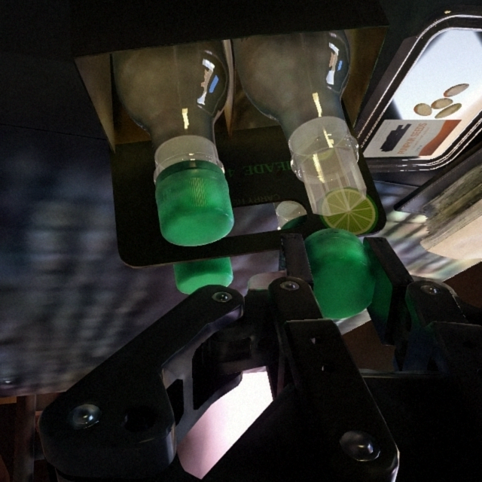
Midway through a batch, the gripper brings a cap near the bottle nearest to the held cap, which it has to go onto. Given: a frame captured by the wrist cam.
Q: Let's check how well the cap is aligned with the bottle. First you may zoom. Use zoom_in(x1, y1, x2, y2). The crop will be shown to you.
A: zoom_in(230, 160, 410, 340)
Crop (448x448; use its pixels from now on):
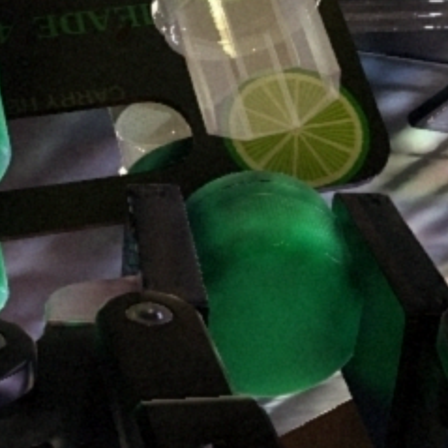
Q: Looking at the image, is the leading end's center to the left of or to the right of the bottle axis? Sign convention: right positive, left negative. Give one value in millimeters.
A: -9.0
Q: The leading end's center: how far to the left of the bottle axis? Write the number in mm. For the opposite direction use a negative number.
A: 9.0
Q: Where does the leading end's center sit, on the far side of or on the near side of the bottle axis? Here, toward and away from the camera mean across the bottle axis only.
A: Far side
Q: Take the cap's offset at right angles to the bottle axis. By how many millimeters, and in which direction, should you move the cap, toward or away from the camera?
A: 11.4 mm toward the camera
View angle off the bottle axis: 62°
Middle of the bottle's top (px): (272, 103)
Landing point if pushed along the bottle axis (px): (223, 154)
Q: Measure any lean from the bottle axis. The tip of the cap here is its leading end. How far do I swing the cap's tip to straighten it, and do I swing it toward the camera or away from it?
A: 35°, toward the camera
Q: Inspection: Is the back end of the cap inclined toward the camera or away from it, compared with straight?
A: The back end is inclined 35° toward the camera.
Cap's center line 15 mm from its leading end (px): (266, 302)
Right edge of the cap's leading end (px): (335, 219)
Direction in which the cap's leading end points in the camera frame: [0.03, -0.50, 0.87]
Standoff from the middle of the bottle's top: 15.5 mm
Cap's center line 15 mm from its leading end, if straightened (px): (279, 338)
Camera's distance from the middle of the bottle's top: 16.9 cm
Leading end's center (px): (250, 244)
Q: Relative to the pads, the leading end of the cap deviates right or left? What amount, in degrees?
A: 0°
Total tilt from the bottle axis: 35°
